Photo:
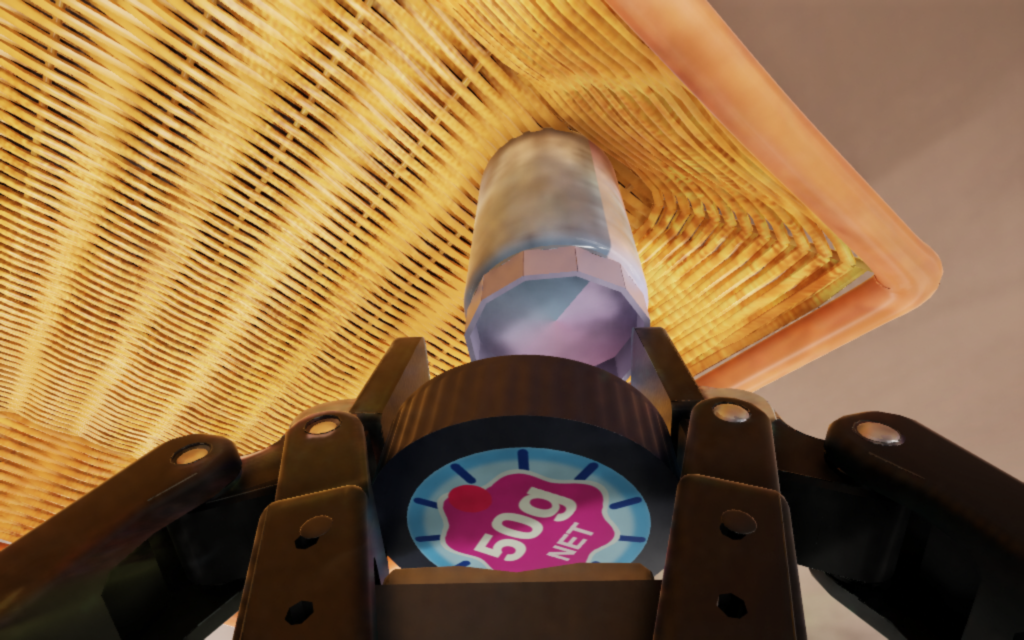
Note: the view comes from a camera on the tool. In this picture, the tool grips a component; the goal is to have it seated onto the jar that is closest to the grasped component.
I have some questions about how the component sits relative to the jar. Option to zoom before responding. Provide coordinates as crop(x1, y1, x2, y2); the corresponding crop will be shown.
crop(250, 100, 780, 630)
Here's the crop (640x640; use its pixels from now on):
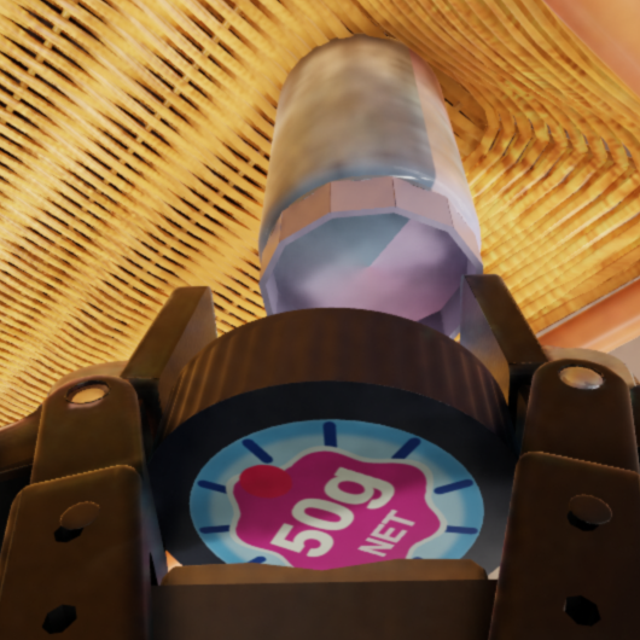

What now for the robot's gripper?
Swing the component's back end 7.8° farther from the camera, pivoting on its leading end. Move the component 0.68 cm right and 0.64 cm farther from the camera. Then guide it straight on.

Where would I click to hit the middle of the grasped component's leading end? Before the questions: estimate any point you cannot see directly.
[335, 439]

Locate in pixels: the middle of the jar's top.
[371, 296]

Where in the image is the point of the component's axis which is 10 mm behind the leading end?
[334, 496]

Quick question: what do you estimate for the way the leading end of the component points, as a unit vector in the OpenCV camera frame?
[0.04, -0.56, 0.82]

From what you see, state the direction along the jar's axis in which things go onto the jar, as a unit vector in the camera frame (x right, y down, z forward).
[0.03, -0.67, 0.74]

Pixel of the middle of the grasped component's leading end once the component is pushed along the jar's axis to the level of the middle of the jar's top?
[336, 274]

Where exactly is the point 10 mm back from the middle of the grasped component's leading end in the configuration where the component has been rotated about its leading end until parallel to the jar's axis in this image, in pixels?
[335, 501]
